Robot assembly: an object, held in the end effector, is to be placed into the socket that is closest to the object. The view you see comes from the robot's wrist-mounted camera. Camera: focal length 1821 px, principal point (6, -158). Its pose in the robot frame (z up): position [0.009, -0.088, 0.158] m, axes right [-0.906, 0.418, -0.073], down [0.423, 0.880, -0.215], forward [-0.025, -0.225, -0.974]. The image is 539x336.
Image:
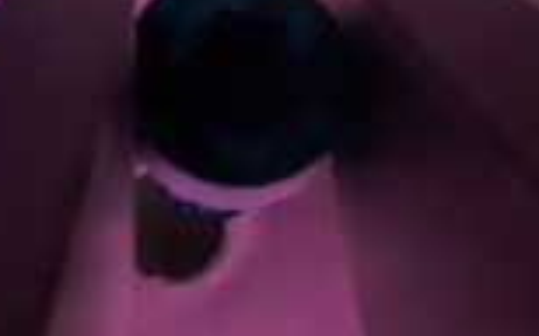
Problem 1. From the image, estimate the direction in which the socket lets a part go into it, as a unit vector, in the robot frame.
[0.00, 0.00, -1.00]
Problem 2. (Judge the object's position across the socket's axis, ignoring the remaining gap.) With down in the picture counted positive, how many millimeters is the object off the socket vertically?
-3.8 mm
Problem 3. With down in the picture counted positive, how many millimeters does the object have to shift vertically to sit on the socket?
3.8 mm
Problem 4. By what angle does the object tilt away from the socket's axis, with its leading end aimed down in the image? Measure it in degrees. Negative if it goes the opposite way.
7.5
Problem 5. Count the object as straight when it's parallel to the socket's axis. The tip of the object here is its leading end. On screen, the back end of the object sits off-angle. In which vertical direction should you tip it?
Down
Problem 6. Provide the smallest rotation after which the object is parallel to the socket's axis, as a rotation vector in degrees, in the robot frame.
[-6, 4, 0]
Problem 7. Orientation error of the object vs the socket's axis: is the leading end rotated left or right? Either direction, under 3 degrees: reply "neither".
neither
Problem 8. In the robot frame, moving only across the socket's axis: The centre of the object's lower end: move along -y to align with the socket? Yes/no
No
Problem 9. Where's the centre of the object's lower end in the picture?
(210, 161)
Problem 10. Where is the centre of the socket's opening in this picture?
(173, 220)
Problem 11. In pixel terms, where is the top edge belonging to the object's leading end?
(208, 103)
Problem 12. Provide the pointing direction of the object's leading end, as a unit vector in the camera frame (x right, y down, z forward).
[0.05, 0.34, 0.94]
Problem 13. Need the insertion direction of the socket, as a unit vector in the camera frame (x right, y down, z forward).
[0.07, 0.21, 0.97]
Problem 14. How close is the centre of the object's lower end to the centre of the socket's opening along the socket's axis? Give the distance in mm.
Can't tell exactly when looking along the axis: roughly 0 to 12 mm. A look from the side would settle it.
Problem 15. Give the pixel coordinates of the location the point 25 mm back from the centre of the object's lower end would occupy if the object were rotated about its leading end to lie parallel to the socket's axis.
(226, 142)
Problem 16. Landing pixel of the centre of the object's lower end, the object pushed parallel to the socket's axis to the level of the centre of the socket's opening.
(206, 167)
